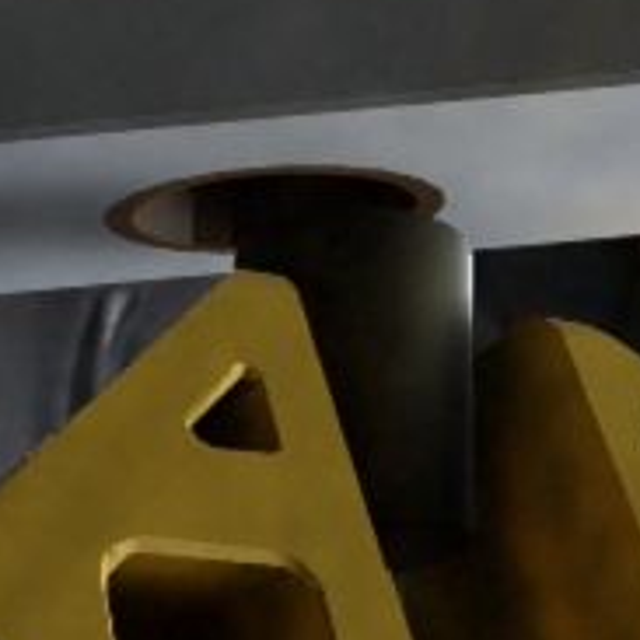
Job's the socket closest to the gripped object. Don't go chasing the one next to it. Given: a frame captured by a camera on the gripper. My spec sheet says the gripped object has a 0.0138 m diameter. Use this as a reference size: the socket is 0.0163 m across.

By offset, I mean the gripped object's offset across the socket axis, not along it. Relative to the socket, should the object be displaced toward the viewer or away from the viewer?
Toward the viewer
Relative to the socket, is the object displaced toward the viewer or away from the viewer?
Away from the viewer
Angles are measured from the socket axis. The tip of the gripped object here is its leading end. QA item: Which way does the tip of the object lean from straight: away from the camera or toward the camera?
The tip leans 8° away from the camera.
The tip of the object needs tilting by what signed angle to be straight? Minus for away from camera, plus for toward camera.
+8°
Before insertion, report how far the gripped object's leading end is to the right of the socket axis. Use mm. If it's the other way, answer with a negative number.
+4.3
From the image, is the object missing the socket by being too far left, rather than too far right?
No
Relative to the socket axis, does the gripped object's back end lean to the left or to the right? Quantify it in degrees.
left, 2 degrees
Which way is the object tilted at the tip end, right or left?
Right
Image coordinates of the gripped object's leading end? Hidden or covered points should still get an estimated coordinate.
(352, 250)
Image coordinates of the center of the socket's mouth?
(276, 212)
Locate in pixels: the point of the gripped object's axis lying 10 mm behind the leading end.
(357, 413)
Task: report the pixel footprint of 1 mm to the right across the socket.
17.5
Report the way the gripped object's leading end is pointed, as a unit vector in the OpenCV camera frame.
[-0.07, -0.90, 0.44]
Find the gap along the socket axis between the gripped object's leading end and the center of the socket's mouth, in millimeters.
1.8 mm
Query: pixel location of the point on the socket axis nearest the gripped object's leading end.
(277, 242)
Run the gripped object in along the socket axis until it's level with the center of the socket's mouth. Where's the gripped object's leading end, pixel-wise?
(351, 220)
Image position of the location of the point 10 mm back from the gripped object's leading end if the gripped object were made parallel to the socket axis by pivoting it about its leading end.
(363, 419)
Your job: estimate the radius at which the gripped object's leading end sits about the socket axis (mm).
5.2 mm
